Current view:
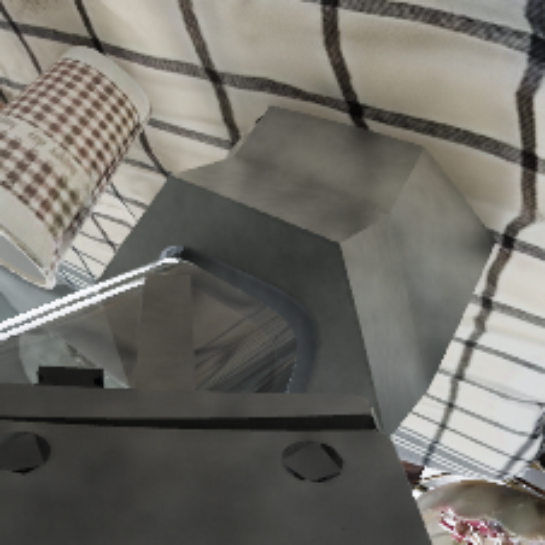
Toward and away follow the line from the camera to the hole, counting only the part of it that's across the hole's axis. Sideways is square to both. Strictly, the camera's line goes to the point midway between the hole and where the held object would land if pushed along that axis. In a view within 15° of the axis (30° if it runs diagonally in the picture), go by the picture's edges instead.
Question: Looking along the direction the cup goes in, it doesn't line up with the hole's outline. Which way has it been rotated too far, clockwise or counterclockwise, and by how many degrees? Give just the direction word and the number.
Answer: clockwise 3
